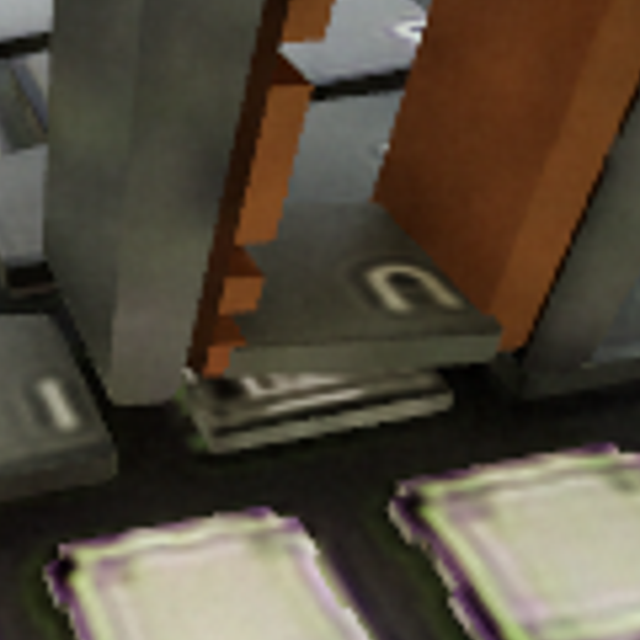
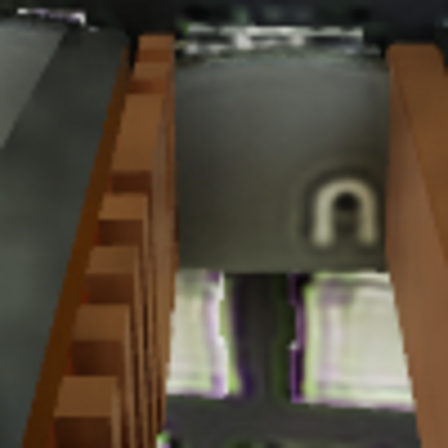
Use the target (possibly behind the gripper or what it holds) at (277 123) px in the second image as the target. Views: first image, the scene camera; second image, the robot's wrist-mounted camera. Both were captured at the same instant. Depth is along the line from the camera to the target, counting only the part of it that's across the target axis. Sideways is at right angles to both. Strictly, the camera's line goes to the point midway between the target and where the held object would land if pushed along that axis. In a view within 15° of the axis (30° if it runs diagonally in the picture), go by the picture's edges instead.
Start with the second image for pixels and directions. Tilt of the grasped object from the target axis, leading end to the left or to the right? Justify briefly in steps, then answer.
Leading end at (280, 154)
10 mm back along its center line: (285, 244)
If it were straight, that would be at (262, 248)
The difference has a component of 21.6 px to the right
At about 17.74 px/mm, that's 21.6 / 17.74 = 1.2 mm
Its back end leans asin(1.2 / 10) = 7° that way, so its leading end points to the left
Answer: left
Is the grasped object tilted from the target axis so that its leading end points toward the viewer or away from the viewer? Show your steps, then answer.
If it were straight, the grasped object would be seen about 32° from end-on
It's seen about 30° from end-on
Its back end leans 32 - 30 = 2° toward the viewer, so its leading end points away from the viewer
Answer: away
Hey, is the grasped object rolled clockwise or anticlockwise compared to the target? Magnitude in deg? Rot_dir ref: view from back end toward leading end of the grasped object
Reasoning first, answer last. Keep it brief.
Across its leading end, its midline runs from (162, 153) to (398, 155)
Matched to the target, that would run from (163, 157) to (398, 151)
So it's rolled about 2° clockwise
Answer: 2° clockwise
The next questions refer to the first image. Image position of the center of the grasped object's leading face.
(306, 295)
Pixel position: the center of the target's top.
(288, 348)
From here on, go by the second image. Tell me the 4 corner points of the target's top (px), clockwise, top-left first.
(172, 31), (380, 37), (378, 212), (182, 203)
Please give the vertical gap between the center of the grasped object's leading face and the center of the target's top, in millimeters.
3.7
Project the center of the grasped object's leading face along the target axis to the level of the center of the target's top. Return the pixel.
(286, 125)
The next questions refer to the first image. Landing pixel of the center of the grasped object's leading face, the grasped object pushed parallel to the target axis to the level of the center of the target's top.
(298, 346)
